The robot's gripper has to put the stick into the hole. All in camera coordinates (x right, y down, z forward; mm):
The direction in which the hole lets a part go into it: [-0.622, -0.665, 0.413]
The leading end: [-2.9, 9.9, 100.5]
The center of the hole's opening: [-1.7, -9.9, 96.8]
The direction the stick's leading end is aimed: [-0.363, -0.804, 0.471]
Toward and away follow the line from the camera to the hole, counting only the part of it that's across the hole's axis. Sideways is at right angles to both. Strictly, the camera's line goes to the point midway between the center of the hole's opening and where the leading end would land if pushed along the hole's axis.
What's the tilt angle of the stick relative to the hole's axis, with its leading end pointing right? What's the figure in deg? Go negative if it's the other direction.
17
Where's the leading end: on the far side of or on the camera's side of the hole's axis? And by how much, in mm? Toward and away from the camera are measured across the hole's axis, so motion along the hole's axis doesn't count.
9.2 mm to the far side
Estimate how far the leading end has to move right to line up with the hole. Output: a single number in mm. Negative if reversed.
14.3
